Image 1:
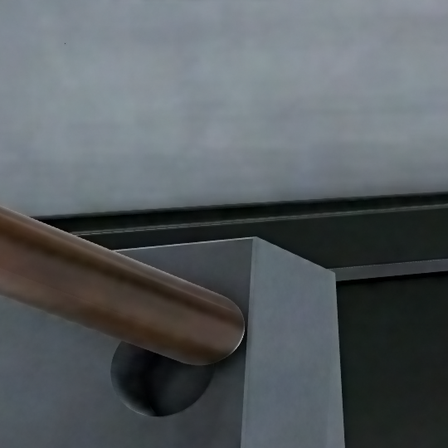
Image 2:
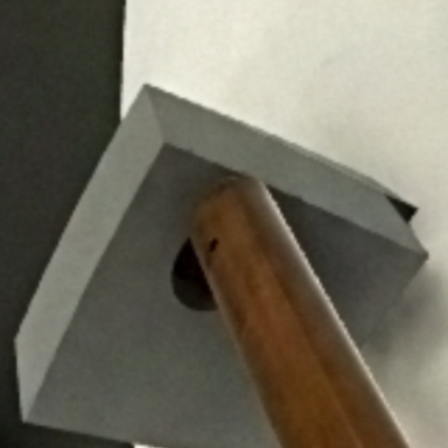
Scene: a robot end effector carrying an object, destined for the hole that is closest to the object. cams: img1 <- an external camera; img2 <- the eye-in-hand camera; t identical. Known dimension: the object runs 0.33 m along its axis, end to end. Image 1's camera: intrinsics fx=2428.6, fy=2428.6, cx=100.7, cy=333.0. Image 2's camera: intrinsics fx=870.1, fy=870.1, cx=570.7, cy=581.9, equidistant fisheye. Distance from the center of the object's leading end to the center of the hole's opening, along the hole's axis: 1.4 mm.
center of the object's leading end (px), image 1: [209, 331]
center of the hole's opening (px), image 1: [161, 366]
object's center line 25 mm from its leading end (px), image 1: [129, 301]
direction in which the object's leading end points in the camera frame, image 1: [0.55, 0.20, 0.81]
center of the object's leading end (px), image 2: [226, 211]
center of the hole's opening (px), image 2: [221, 263]
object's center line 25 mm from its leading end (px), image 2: [263, 286]
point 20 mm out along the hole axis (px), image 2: [246, 325]
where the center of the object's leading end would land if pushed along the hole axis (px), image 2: [225, 207]
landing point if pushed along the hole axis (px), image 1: [213, 333]
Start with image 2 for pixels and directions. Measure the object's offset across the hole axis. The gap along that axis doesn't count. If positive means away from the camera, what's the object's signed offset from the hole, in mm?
-10.6 mm
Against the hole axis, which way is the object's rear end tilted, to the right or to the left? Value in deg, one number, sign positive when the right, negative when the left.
1.1
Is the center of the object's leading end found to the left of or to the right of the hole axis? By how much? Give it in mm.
right, 4.3 mm
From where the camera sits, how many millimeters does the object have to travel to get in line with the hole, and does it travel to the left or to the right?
4.3 mm, to the left
